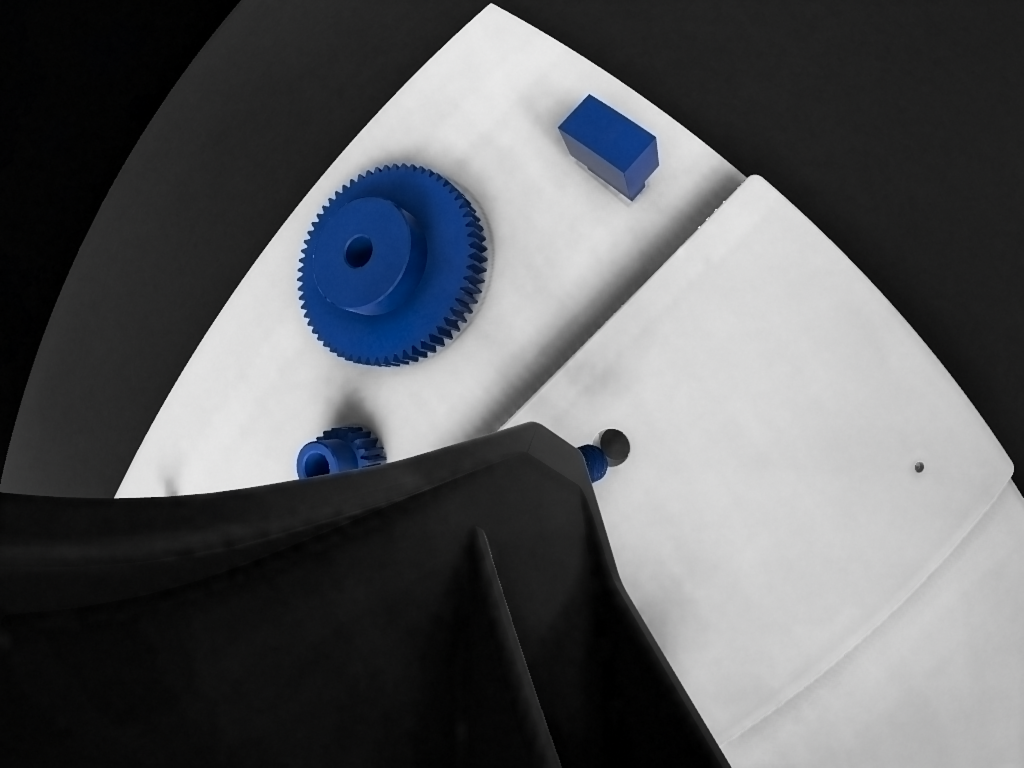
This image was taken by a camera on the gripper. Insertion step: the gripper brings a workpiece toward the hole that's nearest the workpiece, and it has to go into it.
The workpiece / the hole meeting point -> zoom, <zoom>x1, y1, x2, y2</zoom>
<zoom>560, 390, 660, 490</zoom>
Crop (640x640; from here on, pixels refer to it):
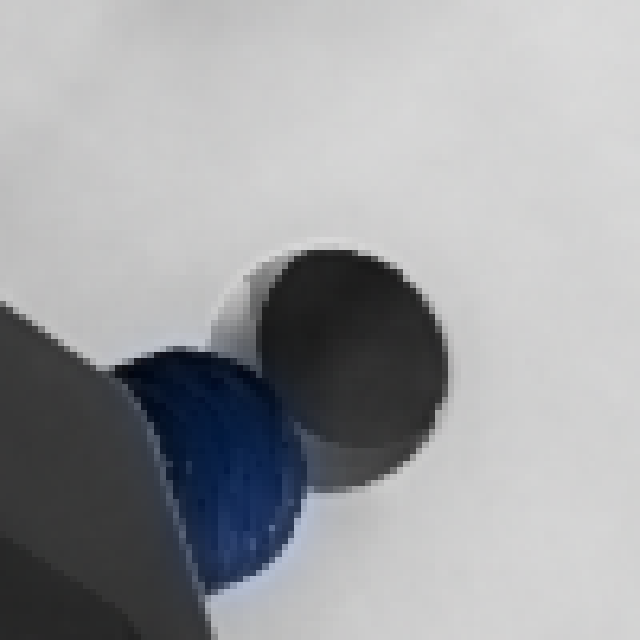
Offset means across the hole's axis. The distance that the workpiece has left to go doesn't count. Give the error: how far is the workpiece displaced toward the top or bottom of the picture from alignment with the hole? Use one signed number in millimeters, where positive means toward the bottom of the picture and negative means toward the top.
+2.1 mm
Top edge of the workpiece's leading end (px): (191, 344)
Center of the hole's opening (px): (325, 368)
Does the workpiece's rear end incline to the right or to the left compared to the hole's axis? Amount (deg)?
Hard to tell from this view: probably between 20.0° left and 28.0° right. A closer look or another angle would help.
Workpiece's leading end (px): (192, 468)
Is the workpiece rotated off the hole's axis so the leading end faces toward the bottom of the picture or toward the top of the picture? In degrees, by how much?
Hard to tell from this view: probably between 38.0° up and 10.0° down. A closer look or another angle would help.
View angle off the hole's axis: 8.1°
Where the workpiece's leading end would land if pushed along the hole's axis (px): (254, 423)
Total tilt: 13.7°
